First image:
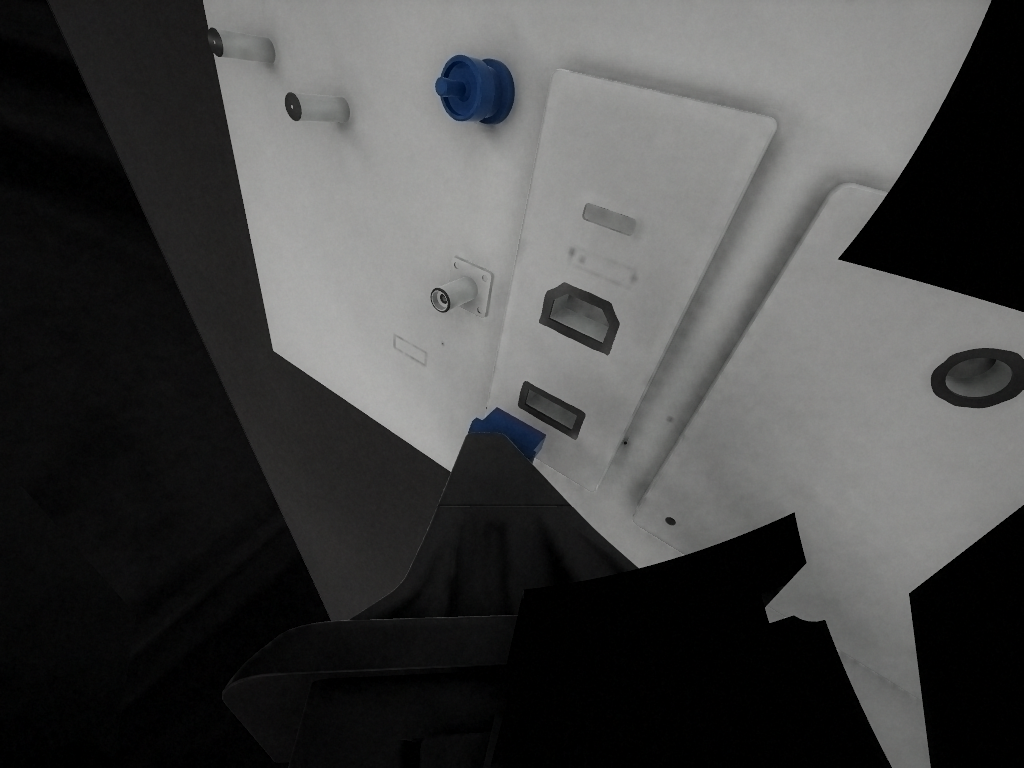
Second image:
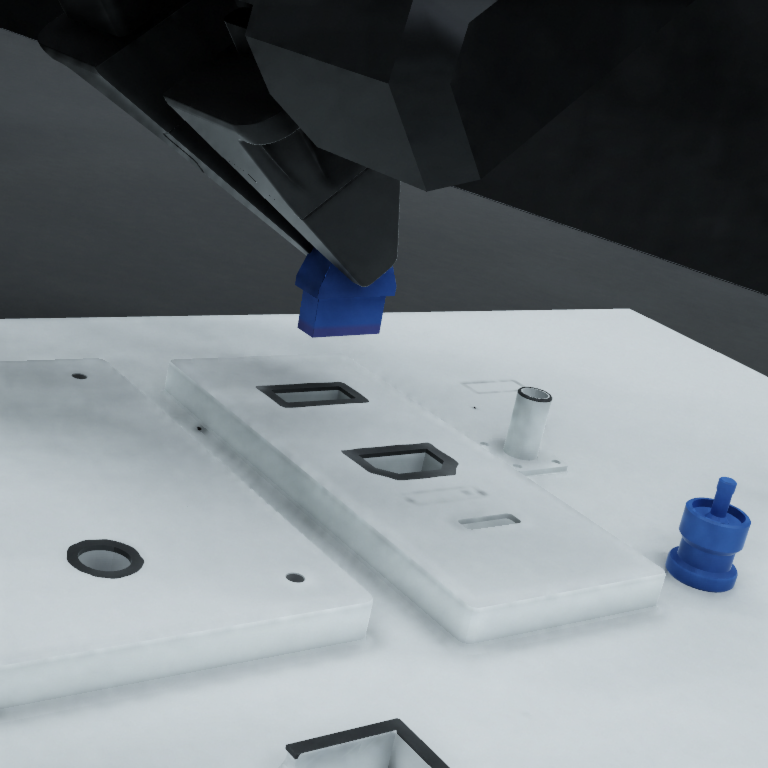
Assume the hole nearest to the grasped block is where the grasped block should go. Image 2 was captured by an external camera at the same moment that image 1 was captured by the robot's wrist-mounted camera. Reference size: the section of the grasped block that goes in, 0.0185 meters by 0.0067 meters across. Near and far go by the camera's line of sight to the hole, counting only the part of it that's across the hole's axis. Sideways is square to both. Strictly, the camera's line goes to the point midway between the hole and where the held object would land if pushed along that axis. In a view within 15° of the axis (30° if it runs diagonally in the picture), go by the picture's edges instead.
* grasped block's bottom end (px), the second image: [338, 330]
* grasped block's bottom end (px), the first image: [519, 427]
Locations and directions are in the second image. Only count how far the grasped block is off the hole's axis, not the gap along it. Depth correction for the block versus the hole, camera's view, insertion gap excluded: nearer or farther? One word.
nearer
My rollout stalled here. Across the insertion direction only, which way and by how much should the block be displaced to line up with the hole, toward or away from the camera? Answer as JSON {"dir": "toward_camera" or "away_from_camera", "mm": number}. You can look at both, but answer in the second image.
{"dir": "toward_camera", "mm": 1.1}
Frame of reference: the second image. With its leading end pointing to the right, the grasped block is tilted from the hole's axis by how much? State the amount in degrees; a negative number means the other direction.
2
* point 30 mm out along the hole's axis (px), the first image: [501, 458]
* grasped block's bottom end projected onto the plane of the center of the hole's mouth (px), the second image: [325, 395]
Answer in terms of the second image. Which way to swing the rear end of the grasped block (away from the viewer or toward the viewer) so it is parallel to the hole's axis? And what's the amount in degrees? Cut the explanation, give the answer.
1° away
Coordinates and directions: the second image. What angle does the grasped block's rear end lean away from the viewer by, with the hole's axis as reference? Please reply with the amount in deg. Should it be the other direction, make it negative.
-1
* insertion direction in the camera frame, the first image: [0.54, -0.43, 0.72]
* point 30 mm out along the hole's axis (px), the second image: [338, 271]
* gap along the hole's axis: 16.0 mm
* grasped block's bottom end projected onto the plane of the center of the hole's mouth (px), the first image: [543, 404]
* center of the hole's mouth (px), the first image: [549, 409]
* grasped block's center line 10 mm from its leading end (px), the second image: [345, 289]
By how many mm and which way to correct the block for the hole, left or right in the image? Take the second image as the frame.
2.7 mm left
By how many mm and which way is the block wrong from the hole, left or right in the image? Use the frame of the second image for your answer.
2.7 mm right
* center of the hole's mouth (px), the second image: [313, 394]
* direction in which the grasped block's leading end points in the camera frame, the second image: [-0.17, 0.92, 0.35]
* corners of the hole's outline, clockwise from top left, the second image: [270, 389], [339, 386], [356, 398], [286, 402]
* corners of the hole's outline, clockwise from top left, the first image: [528, 388], [577, 415], [571, 431], [524, 404]
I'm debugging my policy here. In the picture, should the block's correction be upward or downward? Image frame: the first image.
Downward
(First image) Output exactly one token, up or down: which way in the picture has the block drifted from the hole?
up
